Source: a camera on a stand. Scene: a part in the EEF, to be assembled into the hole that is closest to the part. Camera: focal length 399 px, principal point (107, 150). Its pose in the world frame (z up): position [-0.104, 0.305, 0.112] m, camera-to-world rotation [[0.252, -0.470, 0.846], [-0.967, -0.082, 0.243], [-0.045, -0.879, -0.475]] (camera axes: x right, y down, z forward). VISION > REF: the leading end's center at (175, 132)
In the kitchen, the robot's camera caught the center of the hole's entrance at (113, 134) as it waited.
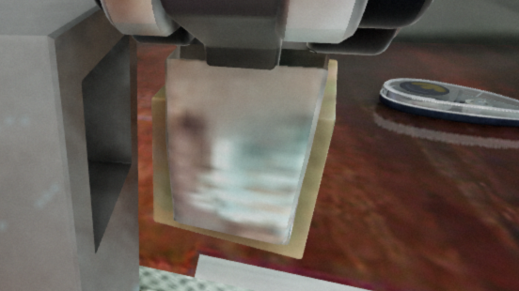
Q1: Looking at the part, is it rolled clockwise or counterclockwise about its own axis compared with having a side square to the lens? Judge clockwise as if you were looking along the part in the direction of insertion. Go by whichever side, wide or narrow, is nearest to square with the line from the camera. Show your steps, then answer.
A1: Across its leading end, its midline runs from (174, 185) to (176, 70)
Square to the camera, that would run from (164, 195) to (186, 67)
So it's rolled about 30° counterclockwise
Answer: Counterclockwise

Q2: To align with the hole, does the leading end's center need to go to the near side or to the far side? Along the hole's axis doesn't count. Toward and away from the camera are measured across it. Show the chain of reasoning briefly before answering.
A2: Leading end at (175, 132), hole at (113, 134)
Gap along the axis ≈ 10.1 mm
Pushed straight in, it lands at (132, 129)
Its miss has a component of 18.0 px to the far side
Scale that way ≈ 0.97 px/mm
Offset = 18.0 / 0.97 = 18.6 mm
Answer: Near side

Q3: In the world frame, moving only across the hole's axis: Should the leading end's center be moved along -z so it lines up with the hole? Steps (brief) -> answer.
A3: Move toward the bottom of the picture ≈ 1.2 mm, along [-0.44, 0.00, -0.90]
Move to the far side ≈ -18.6 mm, along [0.90, 0.00, -0.44]
z: 1.2 × -0.9 + -18.6 × -0.44 = 7.1 mm
Answer: No

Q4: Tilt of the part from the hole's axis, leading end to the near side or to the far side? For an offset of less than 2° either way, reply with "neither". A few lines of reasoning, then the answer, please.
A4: If it were straight, the part would be seen about 85° from end-on
It's seen about 74° from end-on
Its back end leans 85 - 74 = 11° to the near side, so its leading end points to the far side
Answer: Far side

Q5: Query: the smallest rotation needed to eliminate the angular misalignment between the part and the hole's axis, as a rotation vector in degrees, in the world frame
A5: [1, 0, 12]

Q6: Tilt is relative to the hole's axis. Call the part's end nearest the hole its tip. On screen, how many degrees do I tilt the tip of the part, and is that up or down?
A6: 5°, down

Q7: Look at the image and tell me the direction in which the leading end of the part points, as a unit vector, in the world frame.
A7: [0.21, 0.98, -0.01]

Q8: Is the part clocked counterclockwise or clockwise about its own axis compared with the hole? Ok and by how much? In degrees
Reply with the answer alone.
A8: Counterclockwise, 2°

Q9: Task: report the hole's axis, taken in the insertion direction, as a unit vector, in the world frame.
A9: [0.00, 1.00, 0.00]

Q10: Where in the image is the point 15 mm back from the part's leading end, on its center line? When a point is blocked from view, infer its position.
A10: (242, 143)

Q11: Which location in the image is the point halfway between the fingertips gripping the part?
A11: (242, 179)

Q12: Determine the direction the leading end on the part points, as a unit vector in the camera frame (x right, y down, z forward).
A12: [-0.89, -0.17, 0.42]

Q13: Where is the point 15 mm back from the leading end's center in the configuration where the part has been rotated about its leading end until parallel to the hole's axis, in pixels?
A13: (243, 137)
